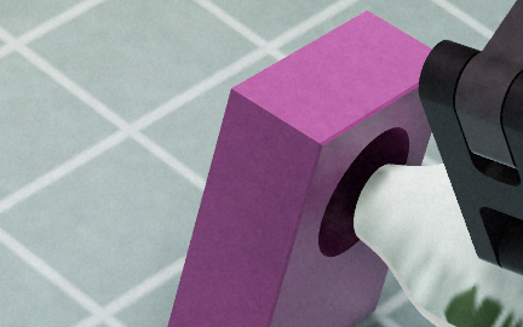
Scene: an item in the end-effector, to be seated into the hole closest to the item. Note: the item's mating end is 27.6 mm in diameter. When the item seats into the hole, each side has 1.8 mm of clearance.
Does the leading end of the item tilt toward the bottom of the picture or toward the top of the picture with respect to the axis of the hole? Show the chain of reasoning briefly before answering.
Leading end at [373, 200]
20 mm back along its center line: [453, 234]
If it were straight, that would be at [450, 248]
The difference has a component of 13.5 px toward the top of the picture
At about 4.83 px/mm, that's 13.5 / 4.83 = 2.8 mm
Its back end leans asin(2.8 / 20) = 8° that way, so its leading end points toward the bottom of the picture
Answer: Down
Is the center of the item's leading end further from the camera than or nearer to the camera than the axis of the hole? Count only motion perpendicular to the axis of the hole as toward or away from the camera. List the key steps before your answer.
Leading end at [373, 200], hole at [364, 192]
Gap along the axis ≈ 1.7 mm
Pushed straight in, it lands at [367, 196]
Its miss has a component of 4.8 px further from the camera
Scale that way ≈ 1.68 px/mm
Offset = 4.8 / 1.68 = 2.9 mm
Answer: Further
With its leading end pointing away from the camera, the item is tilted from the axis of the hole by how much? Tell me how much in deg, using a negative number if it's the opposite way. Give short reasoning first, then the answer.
If it were straight, the item would be seen about 70° from end-on
It's seen about 64° from end-on
Its back end leans 70 - 64 = 6° nearer to the camera, so its leading end points further from the camera
Answer: 6
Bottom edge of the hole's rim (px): [324, 255]
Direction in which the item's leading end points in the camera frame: [-0.81, -0.35, 0.47]
